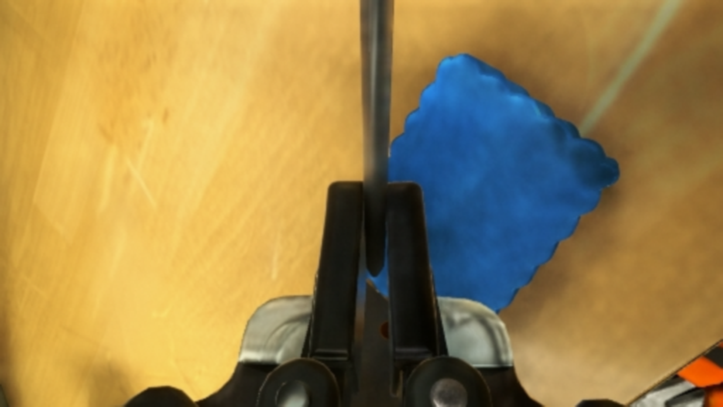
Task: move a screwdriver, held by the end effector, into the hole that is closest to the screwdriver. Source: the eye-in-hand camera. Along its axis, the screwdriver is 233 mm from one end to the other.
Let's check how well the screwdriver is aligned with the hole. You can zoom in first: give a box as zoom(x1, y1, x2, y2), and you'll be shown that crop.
zoom(270, 120, 500, 350)
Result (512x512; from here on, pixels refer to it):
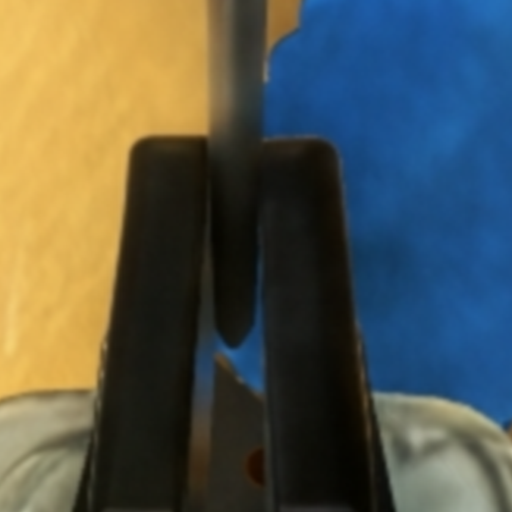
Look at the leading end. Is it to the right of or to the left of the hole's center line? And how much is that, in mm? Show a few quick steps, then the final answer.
Leading end at [233, 343], hole at [270, 466]
Gap along the axis ≈ 27.4 mm
Pushed straight in, it lands at [231, 494]
Its miss has a component of 37.8 px left
Scale that way ≈ 7.96 px/mm
Offset = 37.8 / 7.96 = 4.7 mm
=> 4.7 mm left
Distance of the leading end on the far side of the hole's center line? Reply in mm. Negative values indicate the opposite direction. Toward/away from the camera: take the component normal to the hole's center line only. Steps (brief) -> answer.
Leading end at [233, 343], hole at [270, 466]
Gap along the axis ≈ 27.4 mm
Pushed straight in, it lands at [231, 494]
Its miss has a component of 29.8 px to the near side
Scale that way ≈ 6.86 px/mm
Offset = 29.8 / 6.86 = 4.3 mm
=> -4.3
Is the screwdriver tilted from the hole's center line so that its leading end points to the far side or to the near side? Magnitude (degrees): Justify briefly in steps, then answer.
If it were straight, the screwdriver would be seen about 42° from end-on
It's seen about 34° from end-on
Its tail end leans 42 - 34 = 8° to the near side, so its leading end points to the far side
=> 8° to the far side
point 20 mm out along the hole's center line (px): [276, 361]
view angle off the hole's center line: 35°
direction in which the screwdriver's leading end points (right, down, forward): [0.04, 0.69, 0.72]
